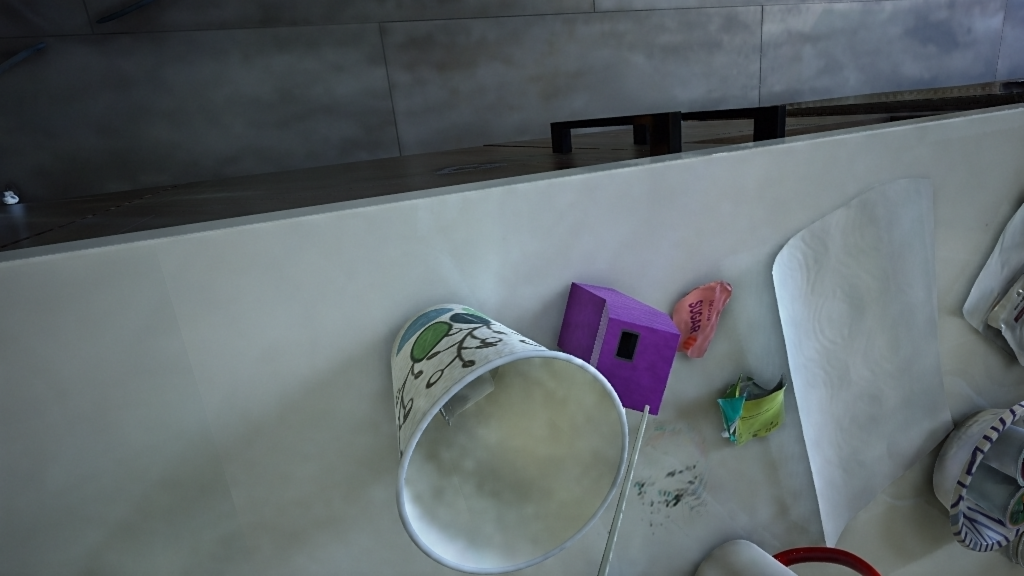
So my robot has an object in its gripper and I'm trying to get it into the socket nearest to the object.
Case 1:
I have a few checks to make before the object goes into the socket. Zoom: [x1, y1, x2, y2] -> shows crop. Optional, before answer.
[560, 290, 760, 490]
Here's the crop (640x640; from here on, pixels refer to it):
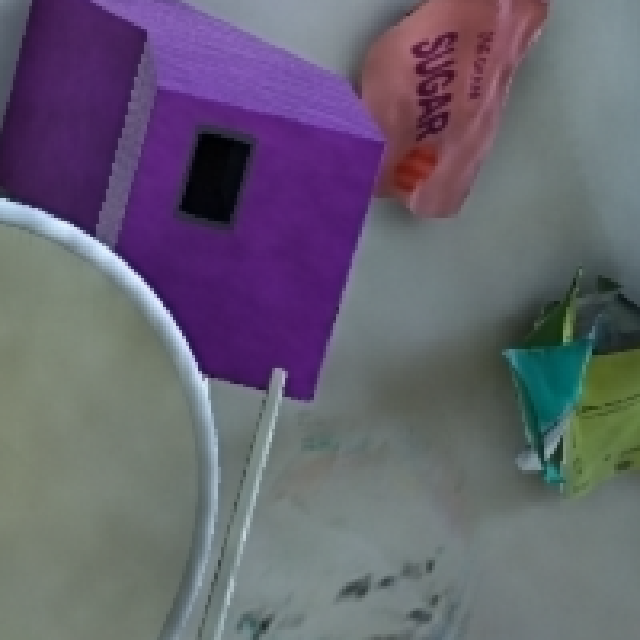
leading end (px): (275, 392)
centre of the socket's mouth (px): (215, 177)
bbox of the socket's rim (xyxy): [179, 131, 251, 224]
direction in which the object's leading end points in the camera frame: [0.33, -0.14, 0.93]
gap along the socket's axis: 79 mm
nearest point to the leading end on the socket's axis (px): (275, 408)
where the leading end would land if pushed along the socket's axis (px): (214, 166)
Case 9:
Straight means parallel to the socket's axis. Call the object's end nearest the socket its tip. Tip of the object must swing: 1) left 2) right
1
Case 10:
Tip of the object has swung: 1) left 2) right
2
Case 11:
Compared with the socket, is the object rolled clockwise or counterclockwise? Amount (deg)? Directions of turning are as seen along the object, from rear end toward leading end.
counterclockwise, 4°
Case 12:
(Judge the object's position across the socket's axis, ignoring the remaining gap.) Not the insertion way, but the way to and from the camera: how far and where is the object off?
2 mm too close to the camera
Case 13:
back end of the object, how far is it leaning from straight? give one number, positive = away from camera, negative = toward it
-5°
